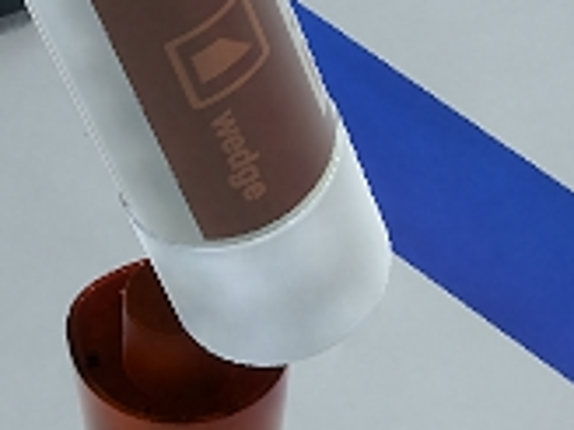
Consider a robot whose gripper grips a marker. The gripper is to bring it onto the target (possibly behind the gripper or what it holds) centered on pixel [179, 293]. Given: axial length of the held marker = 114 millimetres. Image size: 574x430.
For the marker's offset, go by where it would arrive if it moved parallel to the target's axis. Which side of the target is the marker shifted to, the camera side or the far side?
The camera side, 2 mm.

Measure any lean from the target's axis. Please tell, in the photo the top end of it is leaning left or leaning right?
left

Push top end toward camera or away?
away

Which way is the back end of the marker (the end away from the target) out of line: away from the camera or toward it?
Toward it

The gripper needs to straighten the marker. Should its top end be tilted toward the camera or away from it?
away

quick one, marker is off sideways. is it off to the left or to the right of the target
to the right
